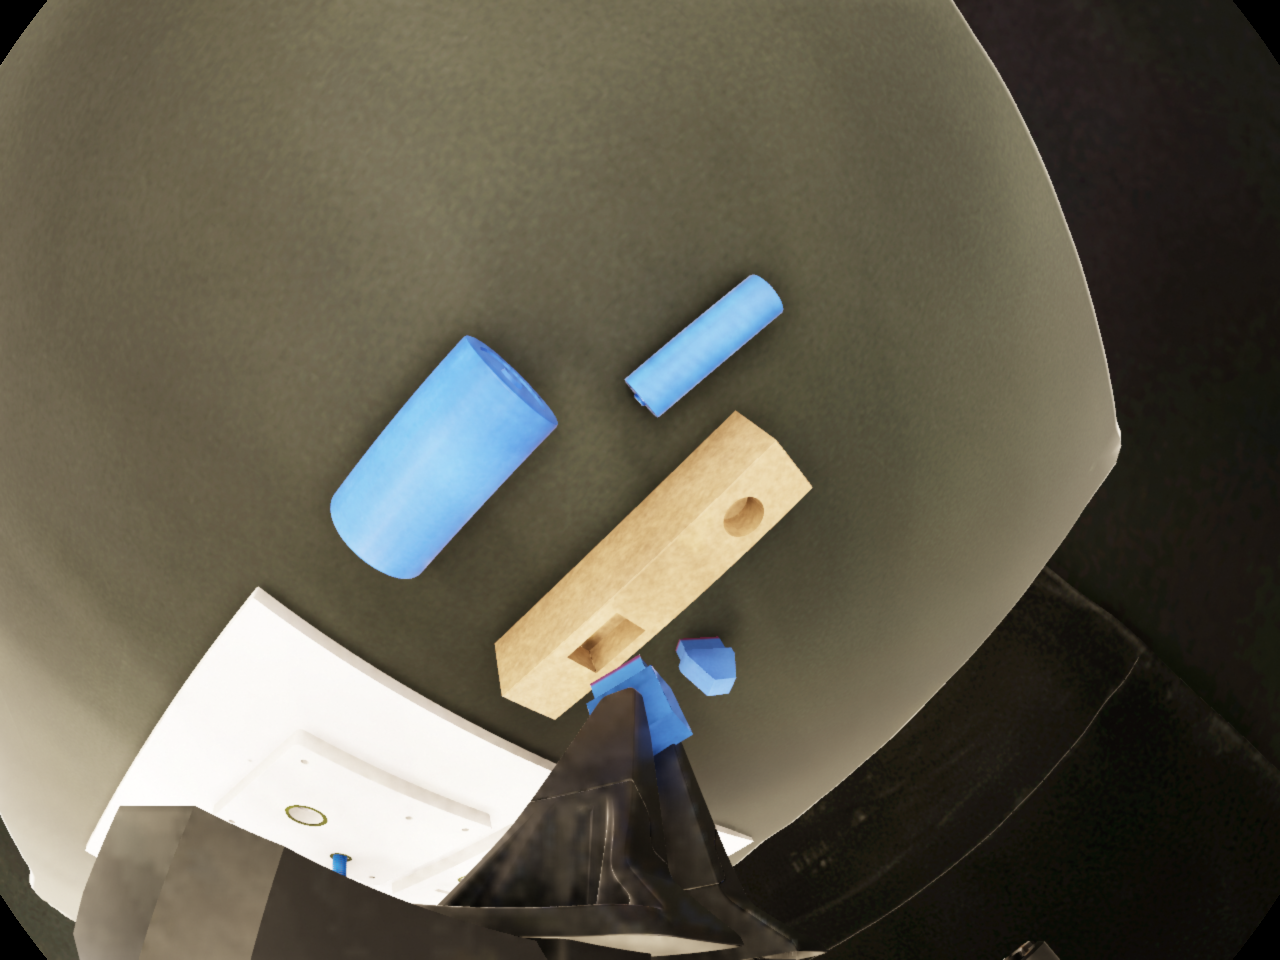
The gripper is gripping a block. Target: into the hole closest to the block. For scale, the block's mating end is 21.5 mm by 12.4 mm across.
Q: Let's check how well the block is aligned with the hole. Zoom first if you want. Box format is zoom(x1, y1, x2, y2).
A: zoom(520, 590, 670, 740)
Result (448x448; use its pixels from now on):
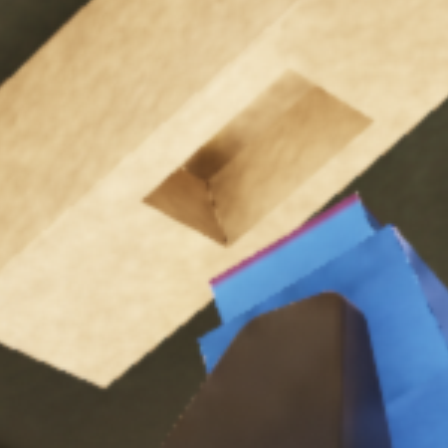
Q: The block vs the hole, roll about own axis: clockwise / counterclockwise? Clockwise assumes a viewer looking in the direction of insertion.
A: Clockwise
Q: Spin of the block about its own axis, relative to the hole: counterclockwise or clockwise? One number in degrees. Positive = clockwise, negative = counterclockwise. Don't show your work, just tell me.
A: 14
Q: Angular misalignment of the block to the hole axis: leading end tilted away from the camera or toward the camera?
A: Away
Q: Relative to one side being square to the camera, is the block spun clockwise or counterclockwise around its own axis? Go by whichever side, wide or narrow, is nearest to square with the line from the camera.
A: Counterclockwise
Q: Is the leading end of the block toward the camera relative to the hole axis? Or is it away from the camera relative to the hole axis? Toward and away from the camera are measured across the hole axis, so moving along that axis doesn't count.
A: Toward
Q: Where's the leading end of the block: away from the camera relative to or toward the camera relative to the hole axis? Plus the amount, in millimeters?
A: 2.0 mm toward
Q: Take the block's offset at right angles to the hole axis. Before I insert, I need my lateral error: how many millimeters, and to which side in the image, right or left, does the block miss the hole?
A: 0.7 mm, right
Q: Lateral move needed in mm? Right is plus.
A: -0.7 mm
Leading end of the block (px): (302, 259)
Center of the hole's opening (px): (257, 162)
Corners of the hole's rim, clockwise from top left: (139, 201), (289, 66), (375, 121), (228, 248)
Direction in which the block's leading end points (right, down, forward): [-0.28, -0.36, 0.89]
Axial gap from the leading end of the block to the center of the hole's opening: 16.8 mm
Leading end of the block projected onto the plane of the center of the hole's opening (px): (259, 147)
